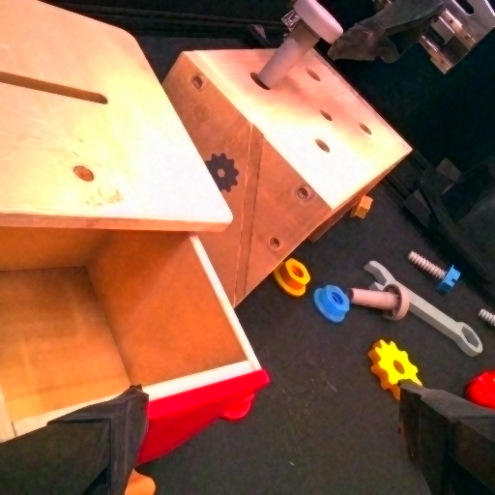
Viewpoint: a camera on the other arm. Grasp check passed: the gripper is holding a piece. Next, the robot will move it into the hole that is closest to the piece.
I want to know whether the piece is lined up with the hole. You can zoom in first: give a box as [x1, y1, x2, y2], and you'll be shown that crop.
[210, 20, 310, 120]
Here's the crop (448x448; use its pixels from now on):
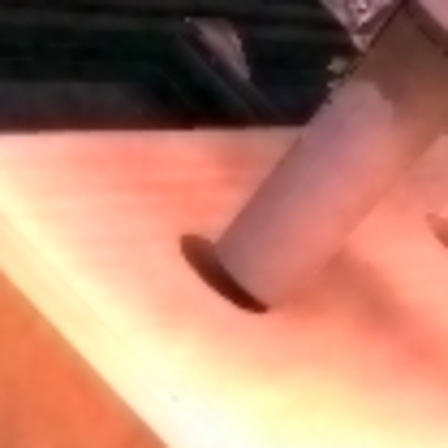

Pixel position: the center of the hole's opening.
(225,273)

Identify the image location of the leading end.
(247,278)

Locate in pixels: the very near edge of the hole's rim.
(212,289)

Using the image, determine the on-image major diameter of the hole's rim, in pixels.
114 px

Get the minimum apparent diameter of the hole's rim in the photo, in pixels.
39 px

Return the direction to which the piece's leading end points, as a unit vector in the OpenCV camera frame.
[-0.63, 0.62, 0.47]

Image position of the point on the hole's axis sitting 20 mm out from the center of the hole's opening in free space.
(308,163)

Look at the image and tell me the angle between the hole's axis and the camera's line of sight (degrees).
70.5°

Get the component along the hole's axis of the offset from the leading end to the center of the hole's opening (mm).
1.1 mm

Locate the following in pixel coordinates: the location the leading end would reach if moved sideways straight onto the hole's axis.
(229,267)

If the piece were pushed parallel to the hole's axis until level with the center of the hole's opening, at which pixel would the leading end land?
(243,284)

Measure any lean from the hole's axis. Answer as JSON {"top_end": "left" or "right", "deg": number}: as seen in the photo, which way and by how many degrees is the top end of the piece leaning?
{"top_end": "right", "deg": 2.5}

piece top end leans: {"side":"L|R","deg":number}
{"side":"R","deg":2.5}

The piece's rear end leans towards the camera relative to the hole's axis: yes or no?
No
